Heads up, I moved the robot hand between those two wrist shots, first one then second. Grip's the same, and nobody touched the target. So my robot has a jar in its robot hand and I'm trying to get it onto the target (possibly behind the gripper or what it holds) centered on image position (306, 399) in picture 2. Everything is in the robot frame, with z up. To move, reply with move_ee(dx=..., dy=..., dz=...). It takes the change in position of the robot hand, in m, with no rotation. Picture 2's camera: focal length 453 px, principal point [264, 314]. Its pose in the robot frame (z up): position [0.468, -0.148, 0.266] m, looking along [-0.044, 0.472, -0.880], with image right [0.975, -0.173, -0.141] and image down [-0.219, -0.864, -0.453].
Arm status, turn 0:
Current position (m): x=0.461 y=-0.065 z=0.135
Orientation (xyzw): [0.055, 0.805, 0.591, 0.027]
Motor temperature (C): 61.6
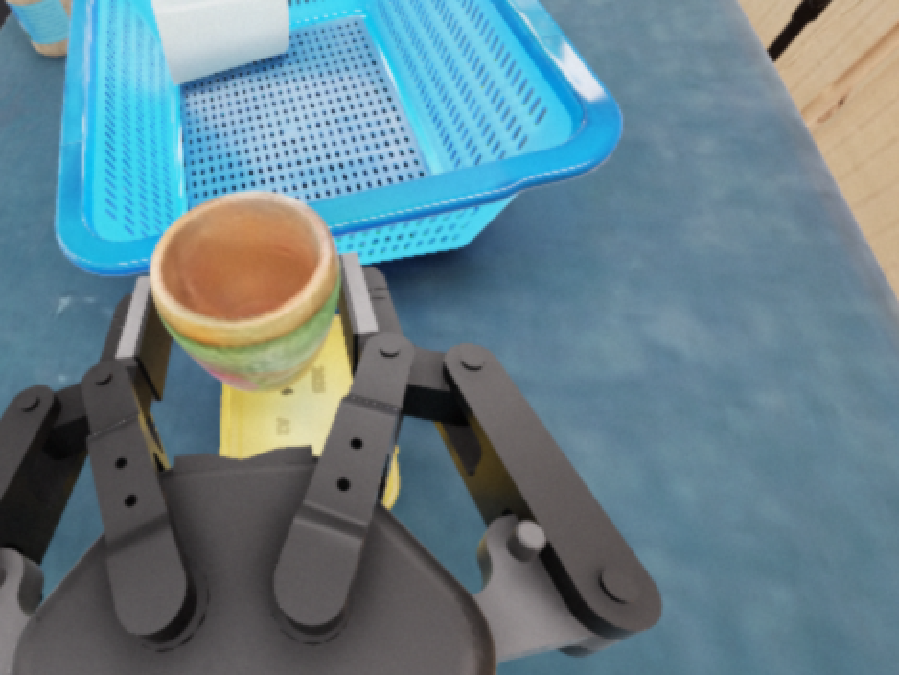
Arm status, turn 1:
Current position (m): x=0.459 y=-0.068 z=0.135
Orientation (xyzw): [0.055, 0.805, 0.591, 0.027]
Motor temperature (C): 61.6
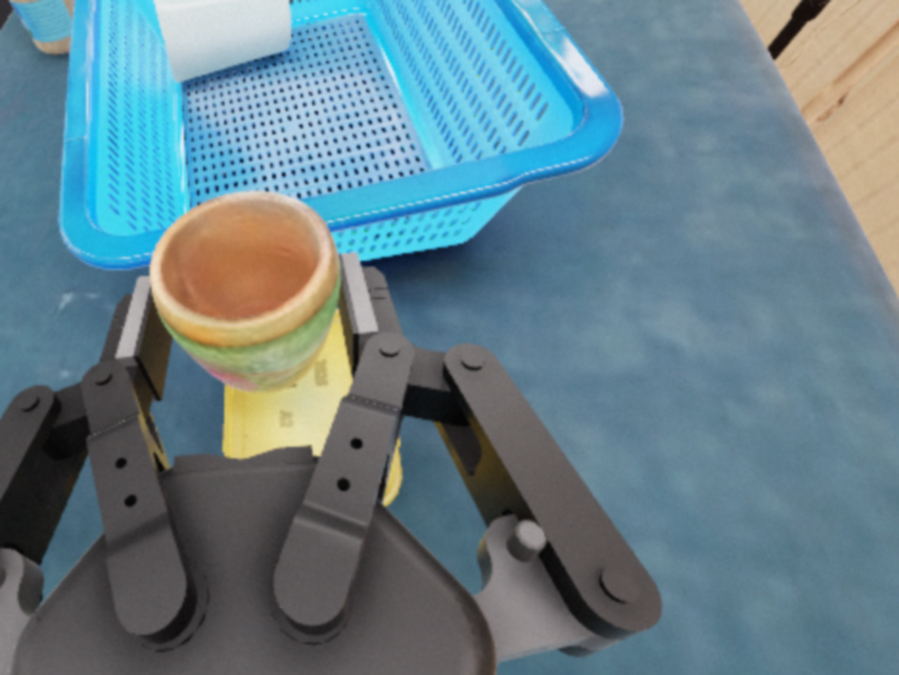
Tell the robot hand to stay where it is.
move_ee(dx=0.000, dy=0.000, dz=0.000)
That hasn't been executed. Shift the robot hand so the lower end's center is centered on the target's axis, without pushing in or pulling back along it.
move_ee(dx=0.011, dy=-0.017, dz=0.000)
